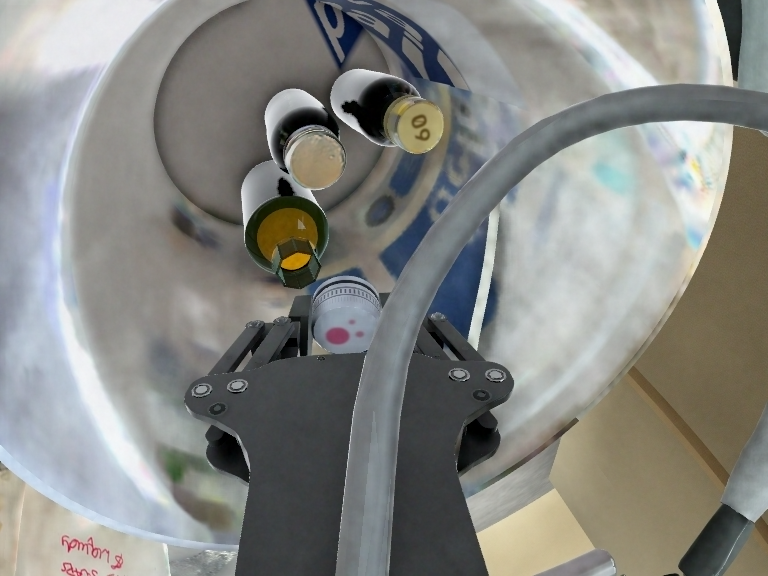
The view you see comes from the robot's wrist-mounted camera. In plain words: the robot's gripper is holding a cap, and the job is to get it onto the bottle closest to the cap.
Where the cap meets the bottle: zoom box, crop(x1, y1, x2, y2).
crop(210, 150, 400, 340)
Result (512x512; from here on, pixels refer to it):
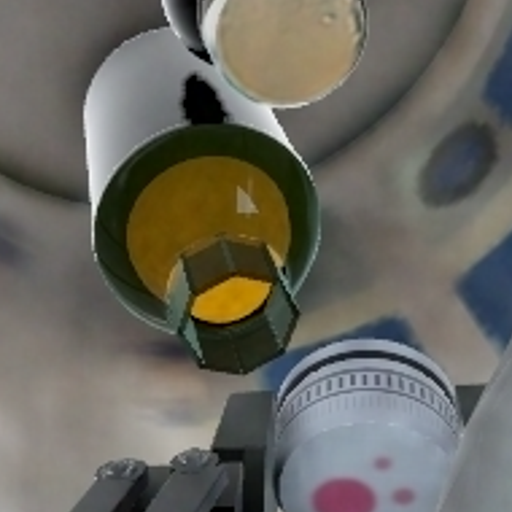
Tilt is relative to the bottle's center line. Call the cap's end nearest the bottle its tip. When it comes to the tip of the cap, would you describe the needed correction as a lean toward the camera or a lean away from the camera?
Toward
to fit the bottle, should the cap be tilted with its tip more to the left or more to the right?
left
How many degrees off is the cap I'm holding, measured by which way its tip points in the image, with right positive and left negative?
15°
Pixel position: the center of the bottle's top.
(239, 324)
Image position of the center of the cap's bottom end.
(366, 412)
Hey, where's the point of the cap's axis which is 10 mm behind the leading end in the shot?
(367, 453)
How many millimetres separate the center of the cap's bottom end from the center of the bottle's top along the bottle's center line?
34.6 mm
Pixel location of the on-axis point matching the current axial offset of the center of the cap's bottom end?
(276, 439)
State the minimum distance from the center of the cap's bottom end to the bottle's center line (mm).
15.1
